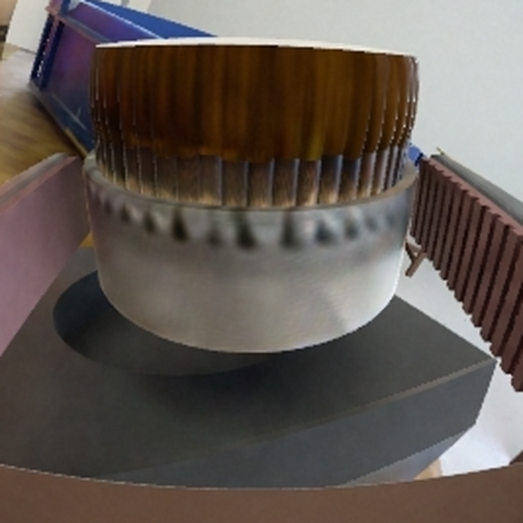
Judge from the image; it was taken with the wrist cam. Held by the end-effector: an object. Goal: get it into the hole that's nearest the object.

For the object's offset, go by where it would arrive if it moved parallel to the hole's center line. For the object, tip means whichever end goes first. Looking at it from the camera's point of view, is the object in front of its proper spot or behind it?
front
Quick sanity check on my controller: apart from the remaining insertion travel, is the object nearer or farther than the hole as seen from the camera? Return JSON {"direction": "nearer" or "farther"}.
{"direction": "nearer"}
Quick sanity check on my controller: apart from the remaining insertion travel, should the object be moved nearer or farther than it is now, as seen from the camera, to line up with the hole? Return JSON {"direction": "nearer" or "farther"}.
{"direction": "farther"}
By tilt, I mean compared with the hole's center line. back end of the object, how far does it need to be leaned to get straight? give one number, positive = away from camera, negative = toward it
+10°
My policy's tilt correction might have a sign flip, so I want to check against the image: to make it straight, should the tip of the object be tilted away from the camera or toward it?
The tip should be tilted toward the camera.
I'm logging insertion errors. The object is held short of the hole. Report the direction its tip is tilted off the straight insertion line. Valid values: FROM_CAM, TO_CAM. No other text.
FROM_CAM
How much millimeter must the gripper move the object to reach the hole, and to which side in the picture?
18.5 mm to the left
